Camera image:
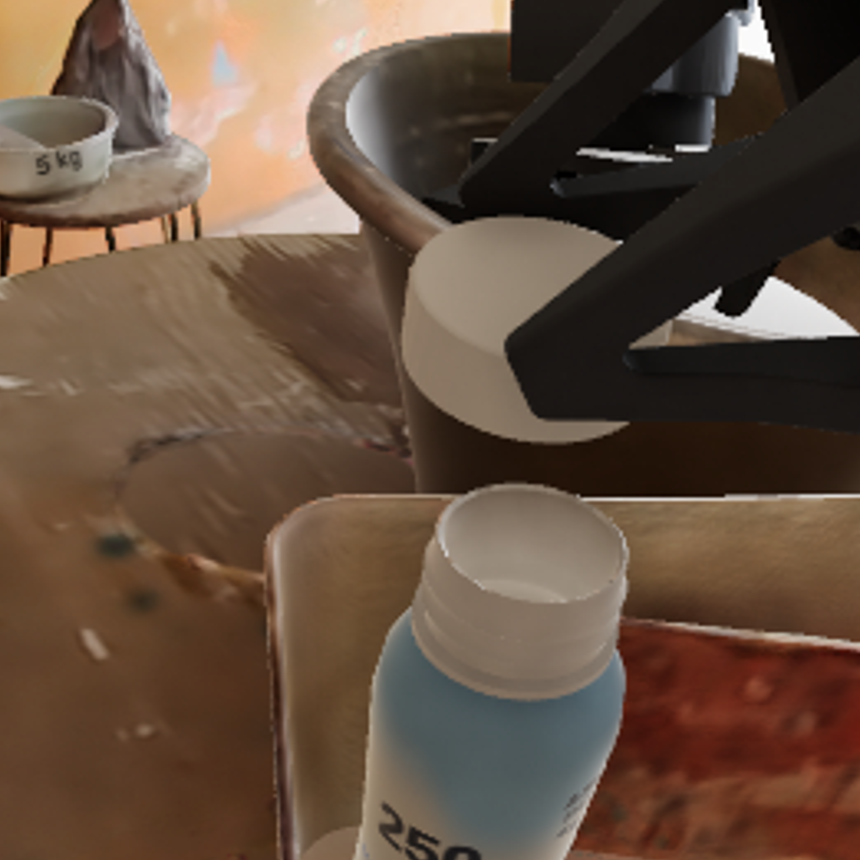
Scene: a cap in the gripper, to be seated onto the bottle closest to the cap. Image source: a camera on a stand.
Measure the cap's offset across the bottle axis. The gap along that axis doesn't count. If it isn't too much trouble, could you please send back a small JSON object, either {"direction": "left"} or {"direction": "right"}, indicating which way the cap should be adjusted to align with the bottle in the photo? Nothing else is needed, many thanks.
{"direction": "right"}
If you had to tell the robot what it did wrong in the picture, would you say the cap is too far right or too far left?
I'd say it's too far left.
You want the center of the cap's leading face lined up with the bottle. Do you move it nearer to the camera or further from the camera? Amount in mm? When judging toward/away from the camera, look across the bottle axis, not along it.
Further, 2 mm
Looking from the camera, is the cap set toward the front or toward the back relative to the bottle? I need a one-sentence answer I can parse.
It is set toward the front.
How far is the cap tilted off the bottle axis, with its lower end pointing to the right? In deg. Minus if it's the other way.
-2
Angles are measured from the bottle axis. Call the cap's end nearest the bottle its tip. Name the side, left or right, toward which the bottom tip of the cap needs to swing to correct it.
right
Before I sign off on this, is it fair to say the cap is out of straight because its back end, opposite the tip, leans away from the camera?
No
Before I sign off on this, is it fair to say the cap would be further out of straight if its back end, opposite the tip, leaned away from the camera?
No
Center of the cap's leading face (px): (528, 356)
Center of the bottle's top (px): (532, 539)
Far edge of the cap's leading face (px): (542, 286)
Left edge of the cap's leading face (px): (402, 331)
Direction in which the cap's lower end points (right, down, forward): [-0.02, 0.81, 0.58]
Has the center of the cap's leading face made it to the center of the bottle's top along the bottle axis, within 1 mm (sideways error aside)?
No
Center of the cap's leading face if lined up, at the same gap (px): (568, 356)
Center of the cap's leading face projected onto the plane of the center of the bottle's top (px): (496, 541)
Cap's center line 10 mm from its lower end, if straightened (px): (537, 301)
